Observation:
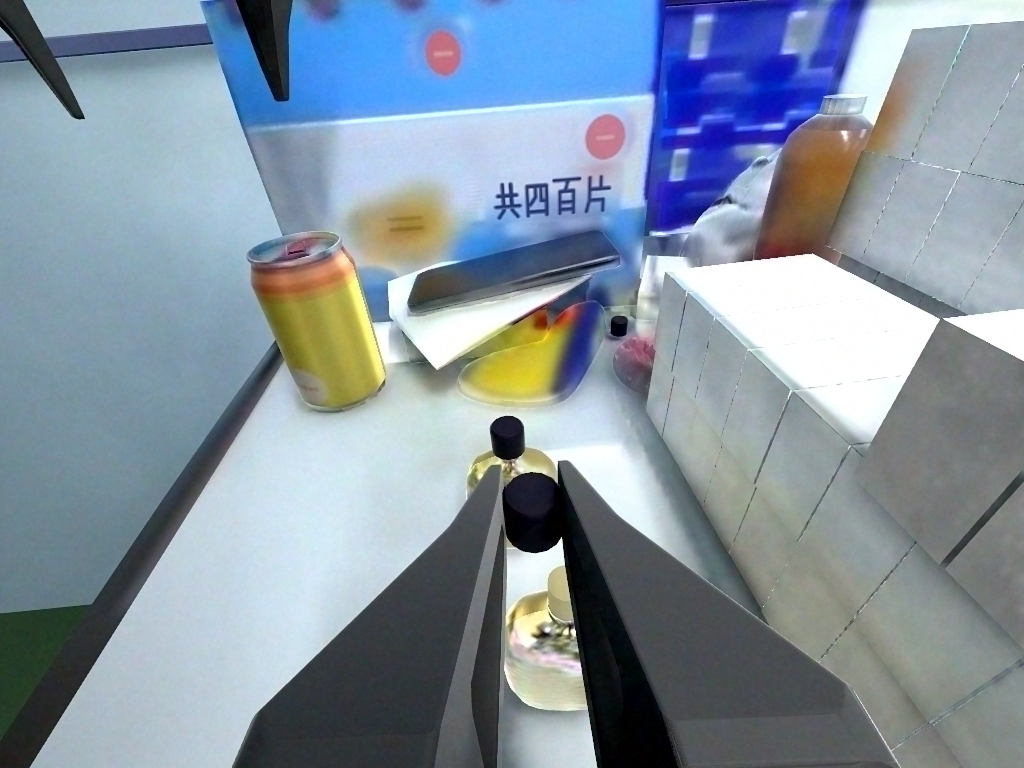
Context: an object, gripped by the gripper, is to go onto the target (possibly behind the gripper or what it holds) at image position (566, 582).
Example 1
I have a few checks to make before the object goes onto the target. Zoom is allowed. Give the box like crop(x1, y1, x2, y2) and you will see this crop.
crop(460, 450, 640, 630)
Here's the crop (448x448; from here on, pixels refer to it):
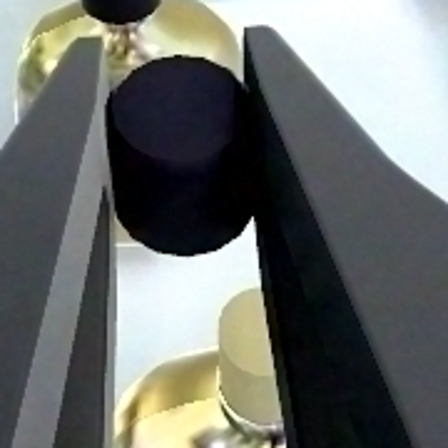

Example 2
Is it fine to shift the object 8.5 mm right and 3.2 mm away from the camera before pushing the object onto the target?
Yes. It's already straight, so go ahead.
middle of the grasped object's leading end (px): (184, 195)
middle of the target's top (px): (264, 330)
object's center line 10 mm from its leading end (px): (181, 132)
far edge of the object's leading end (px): (184, 136)
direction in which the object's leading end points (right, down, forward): [0.07, 0.81, 0.58]
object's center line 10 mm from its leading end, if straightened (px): (180, 133)
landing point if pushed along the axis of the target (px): (195, 355)
